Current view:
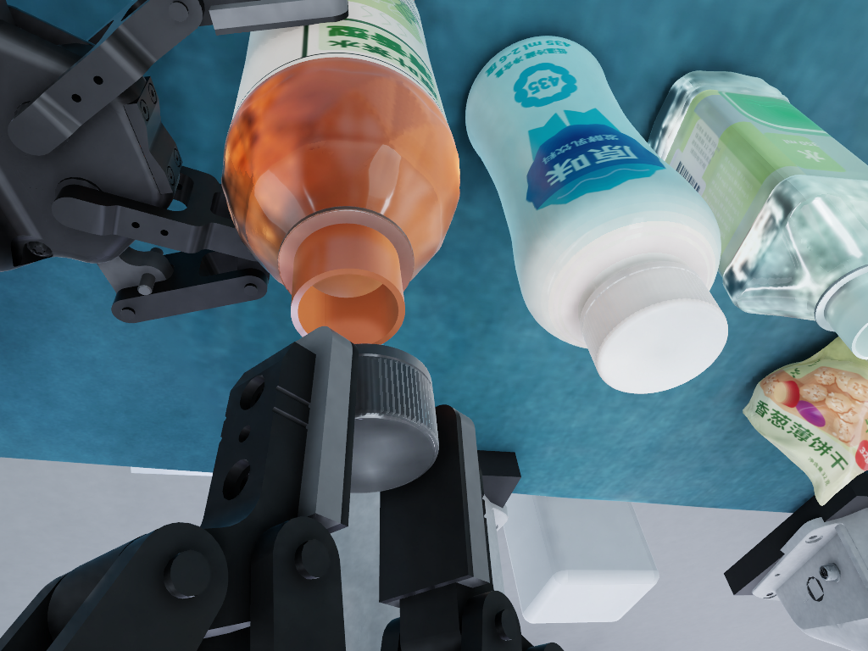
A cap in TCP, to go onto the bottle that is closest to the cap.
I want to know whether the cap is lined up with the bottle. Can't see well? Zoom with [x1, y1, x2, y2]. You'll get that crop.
[190, 170, 510, 490]
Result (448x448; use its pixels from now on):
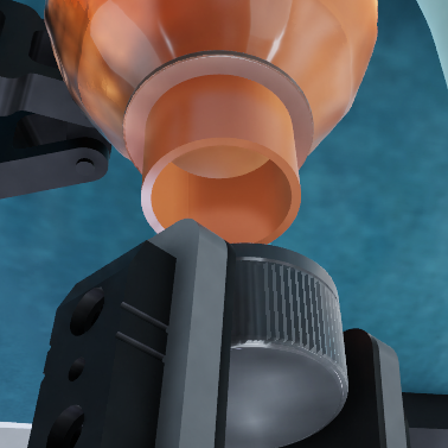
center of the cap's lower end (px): [241, 306]
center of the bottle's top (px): [222, 200]
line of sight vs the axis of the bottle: 42°
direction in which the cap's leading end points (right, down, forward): [-0.10, -0.73, 0.67]
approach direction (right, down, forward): [-0.12, -0.69, 0.72]
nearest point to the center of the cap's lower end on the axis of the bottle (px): [224, 268]
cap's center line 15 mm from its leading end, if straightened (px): [245, 387]
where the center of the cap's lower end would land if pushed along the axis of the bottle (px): [237, 238]
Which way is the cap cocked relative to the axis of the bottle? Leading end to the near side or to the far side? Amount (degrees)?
near side, 4°
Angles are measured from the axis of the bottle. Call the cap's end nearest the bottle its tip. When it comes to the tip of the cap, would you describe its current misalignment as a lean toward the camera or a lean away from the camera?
Toward
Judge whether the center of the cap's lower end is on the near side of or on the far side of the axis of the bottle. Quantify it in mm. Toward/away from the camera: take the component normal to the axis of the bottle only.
far side, 8.7 mm
